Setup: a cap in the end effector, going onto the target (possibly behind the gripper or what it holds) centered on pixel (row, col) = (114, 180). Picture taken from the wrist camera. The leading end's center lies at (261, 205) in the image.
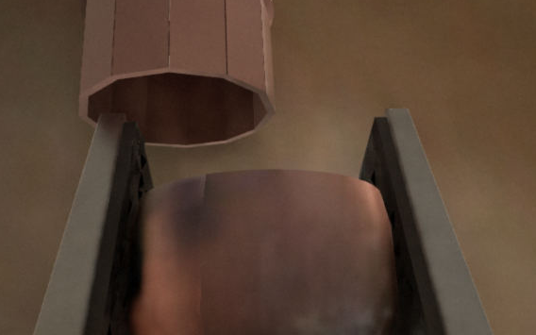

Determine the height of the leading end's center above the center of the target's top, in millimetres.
19 mm

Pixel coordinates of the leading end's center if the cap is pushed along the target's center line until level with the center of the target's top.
(256, 100)

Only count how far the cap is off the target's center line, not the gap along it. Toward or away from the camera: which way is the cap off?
Toward the camera

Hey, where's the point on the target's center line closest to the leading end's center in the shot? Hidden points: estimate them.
(179, 216)

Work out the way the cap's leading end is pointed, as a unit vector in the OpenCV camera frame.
[-0.04, -0.94, 0.34]

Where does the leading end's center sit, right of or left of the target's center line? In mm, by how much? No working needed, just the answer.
Right, 13 mm

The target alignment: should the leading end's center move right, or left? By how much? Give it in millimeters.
Left, 13 mm

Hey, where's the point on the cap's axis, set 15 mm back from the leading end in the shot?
(264, 301)

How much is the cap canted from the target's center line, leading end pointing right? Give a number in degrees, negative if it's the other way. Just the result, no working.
1

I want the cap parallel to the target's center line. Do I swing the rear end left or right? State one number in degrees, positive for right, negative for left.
1
